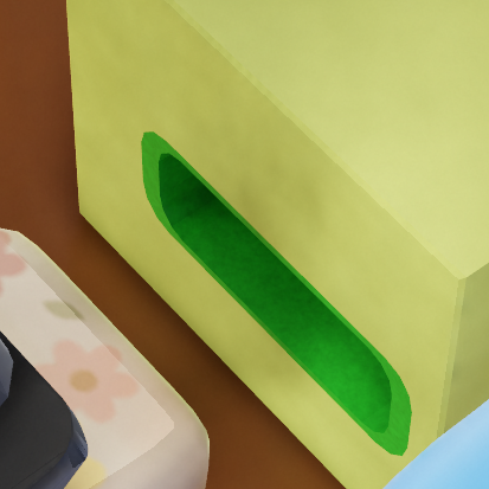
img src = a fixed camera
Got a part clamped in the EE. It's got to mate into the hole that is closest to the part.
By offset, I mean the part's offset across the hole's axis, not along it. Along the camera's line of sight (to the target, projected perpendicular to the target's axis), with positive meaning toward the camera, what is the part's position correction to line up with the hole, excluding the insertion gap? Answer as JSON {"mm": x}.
{"mm": -15}

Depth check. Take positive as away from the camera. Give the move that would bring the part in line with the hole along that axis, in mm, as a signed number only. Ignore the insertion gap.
+15

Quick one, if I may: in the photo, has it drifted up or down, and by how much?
Up, 5 mm

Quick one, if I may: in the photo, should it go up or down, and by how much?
Down, 5 mm

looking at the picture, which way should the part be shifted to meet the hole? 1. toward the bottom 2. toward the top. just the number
1

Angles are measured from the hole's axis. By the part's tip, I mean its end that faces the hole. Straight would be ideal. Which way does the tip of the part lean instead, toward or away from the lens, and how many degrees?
Away from the lens, 6.6°

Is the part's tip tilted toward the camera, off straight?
No.

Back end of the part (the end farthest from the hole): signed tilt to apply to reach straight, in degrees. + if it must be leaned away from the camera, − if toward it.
6.6°

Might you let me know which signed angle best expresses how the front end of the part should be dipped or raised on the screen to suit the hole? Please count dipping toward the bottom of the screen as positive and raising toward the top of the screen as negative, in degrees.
-2.9°

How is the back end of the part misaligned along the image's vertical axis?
Tilted up
